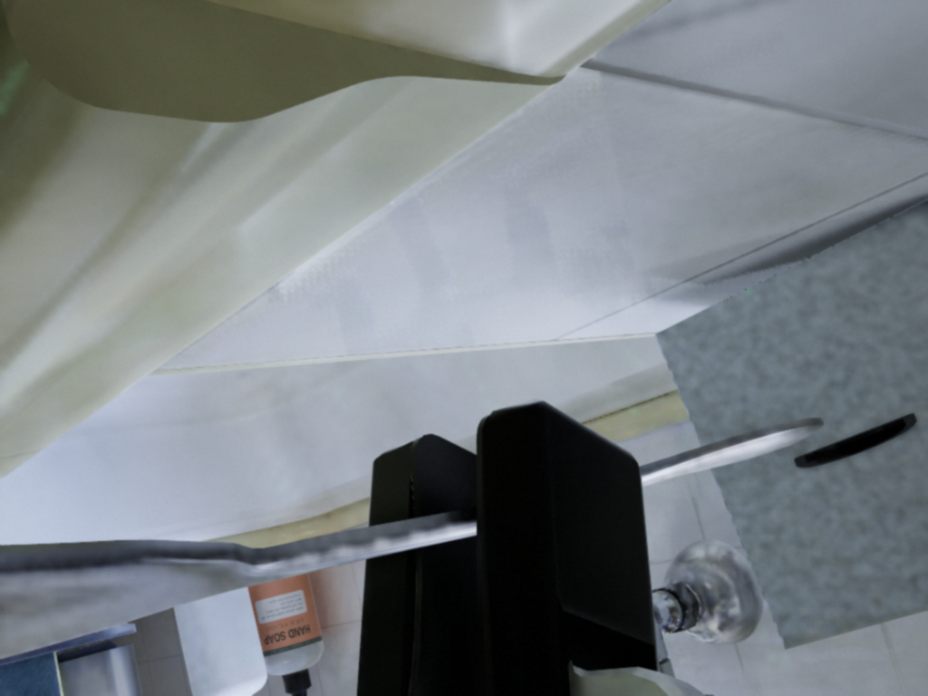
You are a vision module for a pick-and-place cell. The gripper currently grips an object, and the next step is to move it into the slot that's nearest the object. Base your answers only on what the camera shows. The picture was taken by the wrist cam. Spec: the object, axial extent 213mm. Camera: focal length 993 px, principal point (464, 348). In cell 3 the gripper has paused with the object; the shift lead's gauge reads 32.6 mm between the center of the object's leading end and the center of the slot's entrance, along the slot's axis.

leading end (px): (789, 440)
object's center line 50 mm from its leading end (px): (677, 458)
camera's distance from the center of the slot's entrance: 22.4 cm
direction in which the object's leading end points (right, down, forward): [0.59, 0.02, 0.81]
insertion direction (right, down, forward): [0.58, 0.01, 0.81]
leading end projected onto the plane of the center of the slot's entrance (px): (837, 430)
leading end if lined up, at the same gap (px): (808, 457)
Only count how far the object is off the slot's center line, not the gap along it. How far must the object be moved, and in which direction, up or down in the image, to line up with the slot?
2.8 mm down
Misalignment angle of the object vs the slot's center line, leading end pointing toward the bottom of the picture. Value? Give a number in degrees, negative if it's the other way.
1
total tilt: 1°
